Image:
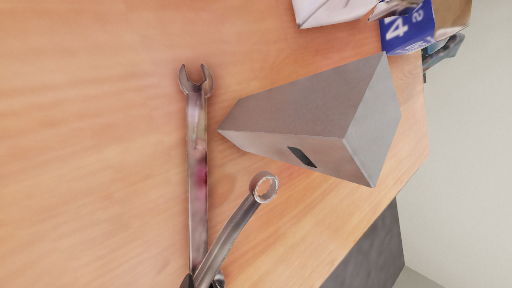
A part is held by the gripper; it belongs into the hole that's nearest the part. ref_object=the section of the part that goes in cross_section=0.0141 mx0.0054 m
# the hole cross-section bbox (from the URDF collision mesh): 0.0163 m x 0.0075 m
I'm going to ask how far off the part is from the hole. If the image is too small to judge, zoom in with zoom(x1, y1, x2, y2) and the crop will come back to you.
zoom(150, 68, 370, 288)
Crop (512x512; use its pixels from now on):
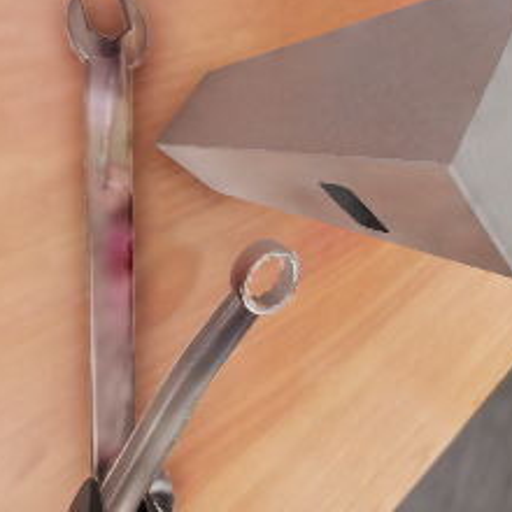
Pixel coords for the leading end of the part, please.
(284, 245)
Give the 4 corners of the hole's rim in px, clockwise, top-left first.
(314, 181), (347, 186), (392, 234), (359, 225)
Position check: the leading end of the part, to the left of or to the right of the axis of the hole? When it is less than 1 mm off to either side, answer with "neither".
left
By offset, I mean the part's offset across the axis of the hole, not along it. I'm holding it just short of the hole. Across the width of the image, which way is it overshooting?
To the left.
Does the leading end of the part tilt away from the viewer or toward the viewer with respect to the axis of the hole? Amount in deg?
toward, 6°
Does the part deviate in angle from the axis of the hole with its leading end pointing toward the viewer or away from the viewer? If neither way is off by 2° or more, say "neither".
toward
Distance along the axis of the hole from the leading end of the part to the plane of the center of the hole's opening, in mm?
12 mm
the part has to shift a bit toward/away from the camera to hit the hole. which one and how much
toward, 6 mm
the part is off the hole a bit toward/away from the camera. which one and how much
away, 6 mm
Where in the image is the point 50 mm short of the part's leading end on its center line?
(142, 490)
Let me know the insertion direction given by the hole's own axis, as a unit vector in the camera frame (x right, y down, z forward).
[0.52, -0.82, 0.24]
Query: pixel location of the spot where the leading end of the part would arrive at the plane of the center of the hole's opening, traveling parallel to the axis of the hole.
(312, 196)
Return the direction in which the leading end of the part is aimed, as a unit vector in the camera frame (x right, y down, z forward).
[0.52, -0.84, 0.13]
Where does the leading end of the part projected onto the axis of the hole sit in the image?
(324, 263)
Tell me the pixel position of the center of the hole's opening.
(354, 208)
